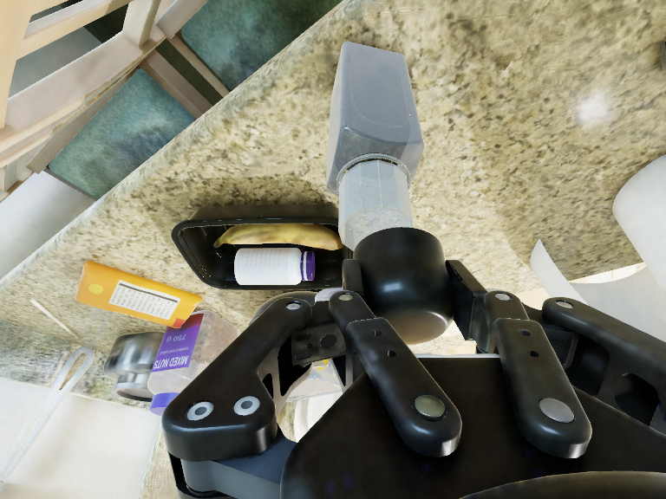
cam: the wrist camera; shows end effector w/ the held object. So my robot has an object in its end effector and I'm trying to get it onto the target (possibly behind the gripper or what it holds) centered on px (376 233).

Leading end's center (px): (397, 256)
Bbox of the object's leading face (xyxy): [353, 227, 442, 280]
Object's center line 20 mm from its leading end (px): (400, 289)
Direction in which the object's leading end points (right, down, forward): [0.04, -0.79, 0.61]
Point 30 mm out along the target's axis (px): (379, 280)
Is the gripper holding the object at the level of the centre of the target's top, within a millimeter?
No
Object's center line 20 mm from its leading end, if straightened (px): (400, 289)
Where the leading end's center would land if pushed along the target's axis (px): (395, 237)
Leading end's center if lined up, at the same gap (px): (377, 252)
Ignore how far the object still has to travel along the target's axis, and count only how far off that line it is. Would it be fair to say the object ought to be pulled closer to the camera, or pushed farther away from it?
pulled
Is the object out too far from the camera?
Yes
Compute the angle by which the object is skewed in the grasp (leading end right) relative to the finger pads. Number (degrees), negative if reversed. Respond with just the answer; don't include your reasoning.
1.9
